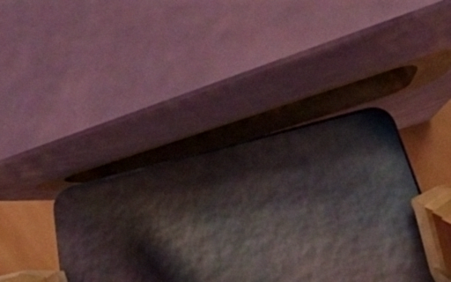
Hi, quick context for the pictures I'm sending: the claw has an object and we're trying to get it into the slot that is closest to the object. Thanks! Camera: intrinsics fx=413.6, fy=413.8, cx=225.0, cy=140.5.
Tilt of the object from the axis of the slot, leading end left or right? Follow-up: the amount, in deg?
1° right
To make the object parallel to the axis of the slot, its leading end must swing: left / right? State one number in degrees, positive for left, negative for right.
+1
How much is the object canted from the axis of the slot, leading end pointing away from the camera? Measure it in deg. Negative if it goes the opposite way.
+4
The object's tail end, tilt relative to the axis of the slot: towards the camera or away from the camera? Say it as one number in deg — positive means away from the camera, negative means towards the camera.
-4
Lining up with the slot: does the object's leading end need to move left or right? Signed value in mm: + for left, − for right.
-4.1
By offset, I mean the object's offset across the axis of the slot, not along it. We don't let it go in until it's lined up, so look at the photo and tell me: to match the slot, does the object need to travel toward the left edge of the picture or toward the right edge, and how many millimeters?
Toward the right edge, 4.1 mm
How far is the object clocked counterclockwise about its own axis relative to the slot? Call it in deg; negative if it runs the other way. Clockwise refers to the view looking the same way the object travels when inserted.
-11
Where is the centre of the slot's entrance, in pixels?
(231, 135)
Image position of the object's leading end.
(217, 152)
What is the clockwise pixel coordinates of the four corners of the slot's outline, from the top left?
(53, 181), (422, 59), (407, 89), (108, 184)
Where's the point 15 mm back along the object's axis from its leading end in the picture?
(232, 214)
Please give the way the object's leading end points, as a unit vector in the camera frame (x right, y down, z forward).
[-0.23, -0.93, 0.28]
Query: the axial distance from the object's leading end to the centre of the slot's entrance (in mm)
3.3
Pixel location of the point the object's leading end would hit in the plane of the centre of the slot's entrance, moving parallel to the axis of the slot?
(214, 139)
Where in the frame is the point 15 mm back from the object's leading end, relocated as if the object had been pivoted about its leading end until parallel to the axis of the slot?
(233, 214)
